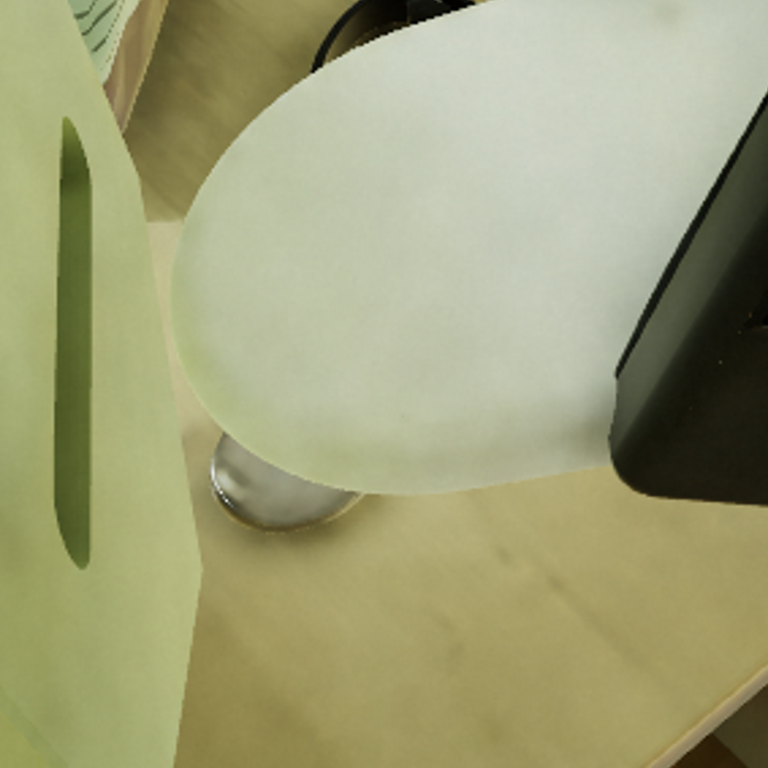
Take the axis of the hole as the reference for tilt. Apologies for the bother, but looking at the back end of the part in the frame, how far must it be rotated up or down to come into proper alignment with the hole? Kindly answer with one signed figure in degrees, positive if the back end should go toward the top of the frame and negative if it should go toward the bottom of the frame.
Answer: -3°

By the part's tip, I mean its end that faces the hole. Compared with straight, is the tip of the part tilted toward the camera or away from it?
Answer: The tip is tilted 13° away from the camera.
